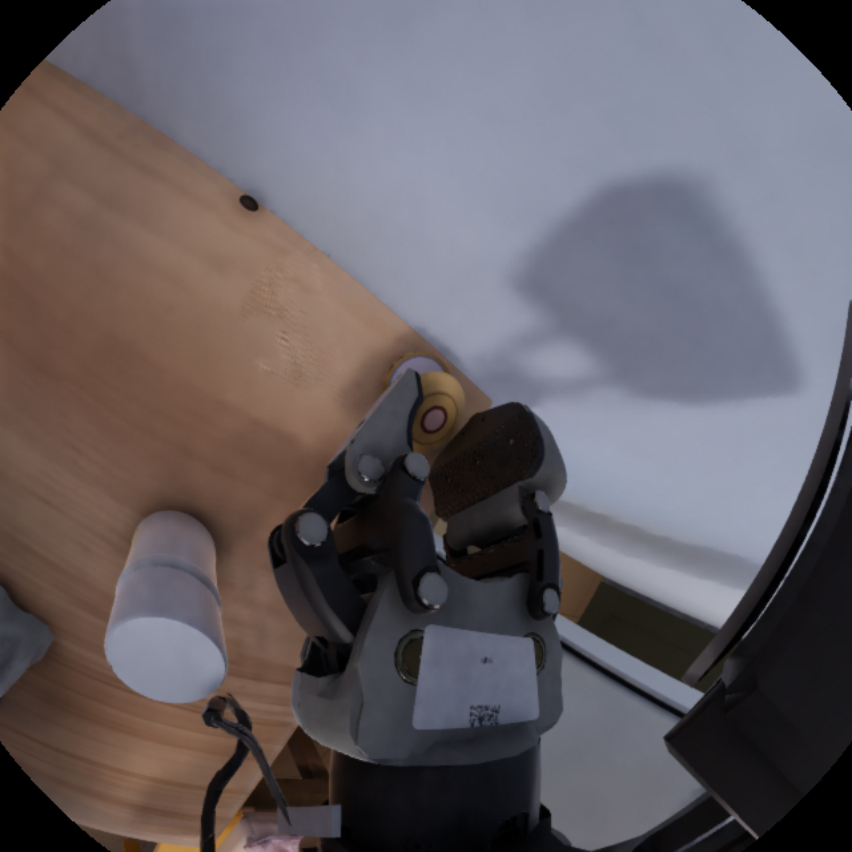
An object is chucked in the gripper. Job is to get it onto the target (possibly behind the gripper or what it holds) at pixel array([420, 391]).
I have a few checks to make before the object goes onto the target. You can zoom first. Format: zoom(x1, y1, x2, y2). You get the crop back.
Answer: zoom(330, 320, 510, 500)
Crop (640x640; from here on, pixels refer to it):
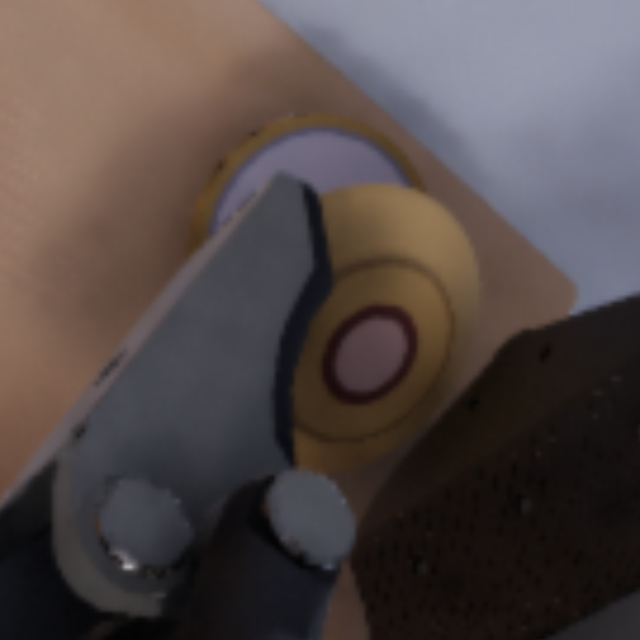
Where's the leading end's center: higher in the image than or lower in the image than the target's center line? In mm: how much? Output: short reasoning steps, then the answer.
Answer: Leading end at (346, 335), target at (321, 255)
Gap along the axis ≈ 19.9 mm
Pushed straight on, it lands at (264, 315)
Its miss has a component of 69.7 px down in the image
Scale that way ≈ 7.54 px/mm
Offset = 69.7 / 7.54 = 9.2 mm
Final answer: 9.2 mm lower
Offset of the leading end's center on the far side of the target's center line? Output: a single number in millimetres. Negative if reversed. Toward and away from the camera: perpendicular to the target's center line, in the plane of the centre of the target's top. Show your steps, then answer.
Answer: Leading end at (346, 335), target at (321, 255)
Gap along the axis ≈ 19.9 mm
Pushed straight on, it lands at (264, 315)
Its miss has a component of 44.6 px towards the camera
Scale that way ≈ 6.51 px/mm
Offset = 44.6 / 6.51 = 6.9 mm
Final answer: -6.9
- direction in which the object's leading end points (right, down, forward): [-0.49, -0.44, 0.75]
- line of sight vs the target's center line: 32°
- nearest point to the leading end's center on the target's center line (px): (408, 269)
